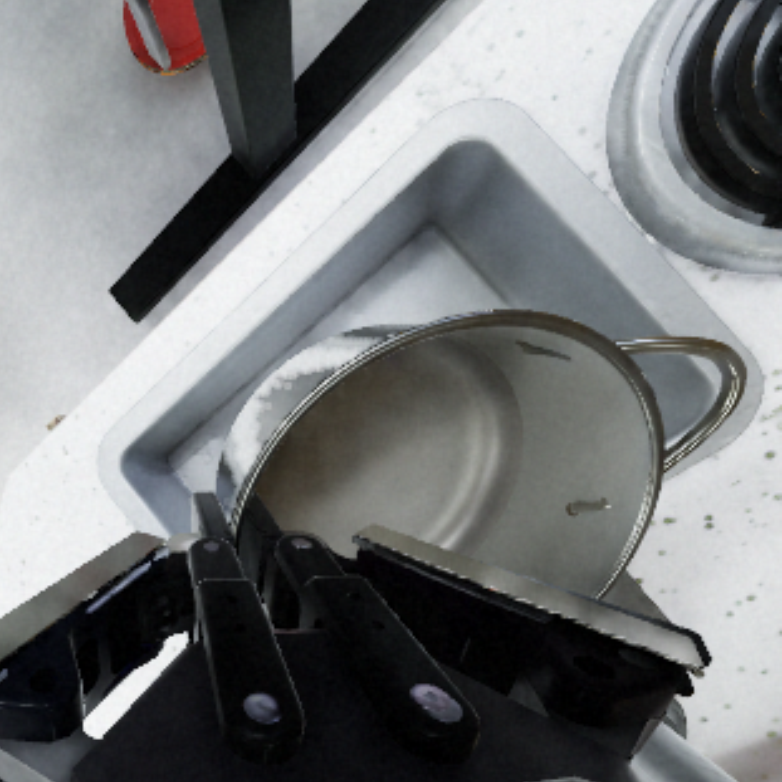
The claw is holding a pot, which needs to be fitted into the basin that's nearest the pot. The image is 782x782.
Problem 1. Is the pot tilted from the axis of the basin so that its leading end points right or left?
Left

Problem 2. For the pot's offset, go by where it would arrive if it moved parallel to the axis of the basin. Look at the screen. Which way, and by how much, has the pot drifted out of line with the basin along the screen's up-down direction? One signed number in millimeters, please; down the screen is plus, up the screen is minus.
+15.4 mm

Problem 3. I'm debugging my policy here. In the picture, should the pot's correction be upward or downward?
Upward

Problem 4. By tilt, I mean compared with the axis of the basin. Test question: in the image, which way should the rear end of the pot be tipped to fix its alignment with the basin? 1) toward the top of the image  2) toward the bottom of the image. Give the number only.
1
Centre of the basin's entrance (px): (365, 438)
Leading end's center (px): (351, 476)

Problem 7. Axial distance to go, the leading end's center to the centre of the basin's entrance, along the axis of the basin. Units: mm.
Unclear from nearly end-on: roughly 28 to 57 mm. A side view would help.
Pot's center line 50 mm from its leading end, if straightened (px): (364, 488)
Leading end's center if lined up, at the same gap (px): (380, 438)
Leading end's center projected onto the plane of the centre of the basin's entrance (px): (342, 468)
